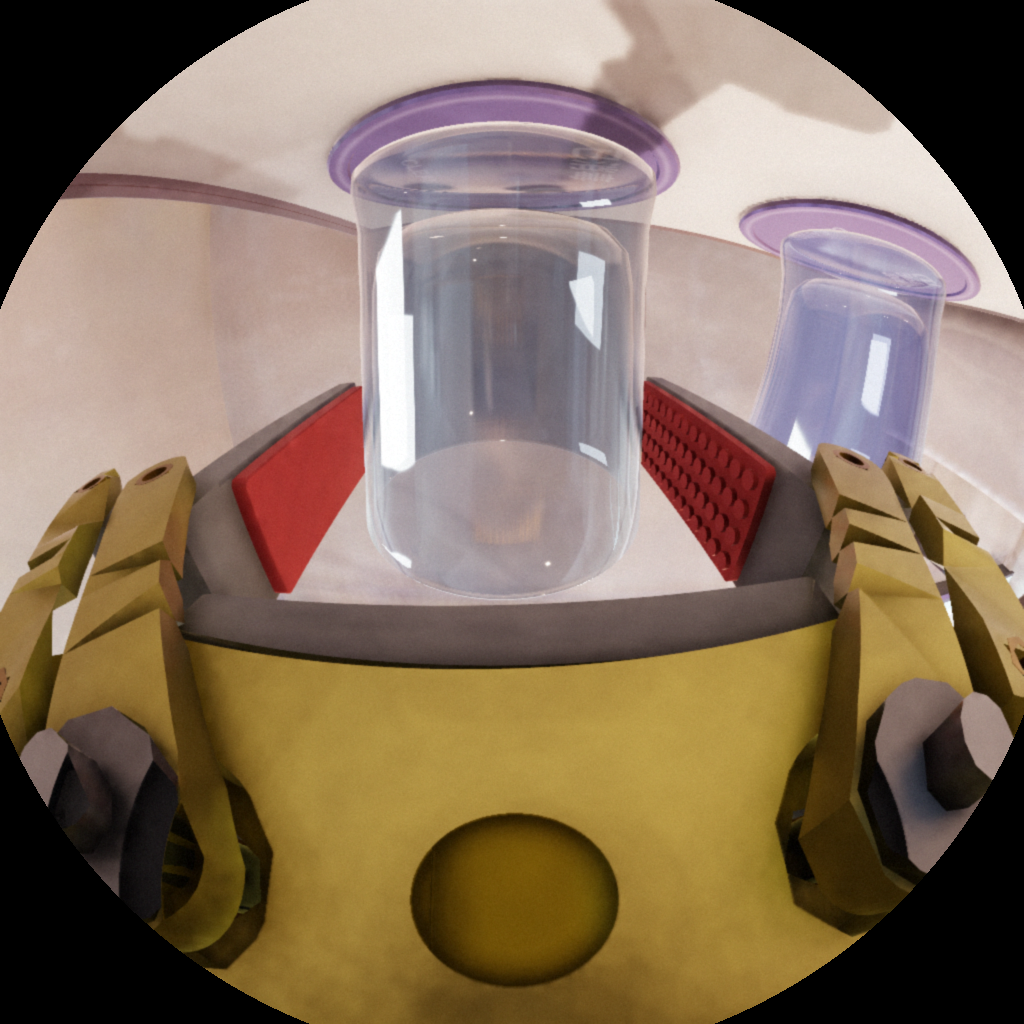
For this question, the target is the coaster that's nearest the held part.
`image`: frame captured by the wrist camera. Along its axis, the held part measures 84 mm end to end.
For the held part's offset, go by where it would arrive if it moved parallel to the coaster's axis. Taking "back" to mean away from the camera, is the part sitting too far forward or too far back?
too far forward
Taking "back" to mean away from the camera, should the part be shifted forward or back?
back
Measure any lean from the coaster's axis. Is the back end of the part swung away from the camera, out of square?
Yes
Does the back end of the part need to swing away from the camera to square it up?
No
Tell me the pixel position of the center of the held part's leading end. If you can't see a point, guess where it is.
(504, 168)
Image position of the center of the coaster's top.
(503, 170)
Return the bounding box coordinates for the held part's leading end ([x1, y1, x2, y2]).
[353, 117, 655, 195]
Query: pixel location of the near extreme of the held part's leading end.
(505, 116)
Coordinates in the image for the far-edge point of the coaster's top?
(502, 211)
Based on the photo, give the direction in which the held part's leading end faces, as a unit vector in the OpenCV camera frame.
[0.01, -0.81, -0.59]
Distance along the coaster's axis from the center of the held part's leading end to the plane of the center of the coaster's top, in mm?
7.4 mm
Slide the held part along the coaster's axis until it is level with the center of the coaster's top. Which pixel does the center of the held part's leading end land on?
(504, 140)
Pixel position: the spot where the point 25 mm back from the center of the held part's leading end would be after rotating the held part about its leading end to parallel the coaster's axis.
(502, 273)
